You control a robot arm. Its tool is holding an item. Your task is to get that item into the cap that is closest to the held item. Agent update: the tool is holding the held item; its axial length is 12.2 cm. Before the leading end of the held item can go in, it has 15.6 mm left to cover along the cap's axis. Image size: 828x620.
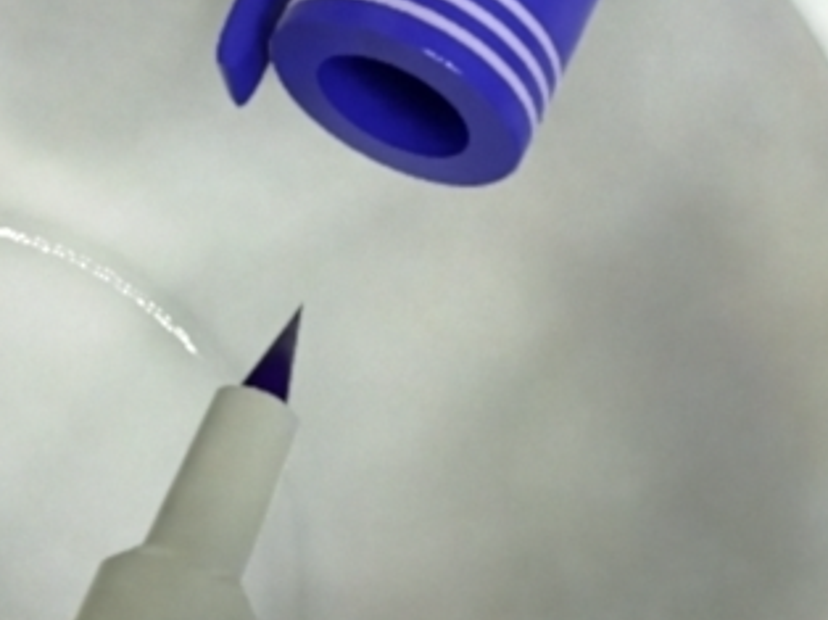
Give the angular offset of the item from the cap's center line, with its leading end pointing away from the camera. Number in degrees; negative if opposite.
5

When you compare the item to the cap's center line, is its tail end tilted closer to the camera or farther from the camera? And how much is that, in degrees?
5 deg closer

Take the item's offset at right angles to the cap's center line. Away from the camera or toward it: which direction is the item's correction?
Away from the camera.

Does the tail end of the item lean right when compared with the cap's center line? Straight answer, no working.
yes

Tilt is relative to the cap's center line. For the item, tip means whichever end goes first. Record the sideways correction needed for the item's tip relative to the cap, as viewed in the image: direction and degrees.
Right, 4°

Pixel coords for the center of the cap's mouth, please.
(392, 107)

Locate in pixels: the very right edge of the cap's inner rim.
(467, 146)

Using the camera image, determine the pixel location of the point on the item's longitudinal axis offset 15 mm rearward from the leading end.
(215, 509)

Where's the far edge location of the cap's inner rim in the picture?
(376, 139)

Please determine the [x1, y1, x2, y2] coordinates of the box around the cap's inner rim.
[317, 54, 469, 157]

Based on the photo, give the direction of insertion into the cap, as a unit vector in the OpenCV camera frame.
[0.40, -0.83, 0.40]

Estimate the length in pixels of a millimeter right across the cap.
15.4

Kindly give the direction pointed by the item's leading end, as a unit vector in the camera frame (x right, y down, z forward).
[0.31, -0.83, 0.47]

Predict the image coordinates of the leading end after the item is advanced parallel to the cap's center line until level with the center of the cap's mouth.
(408, 102)
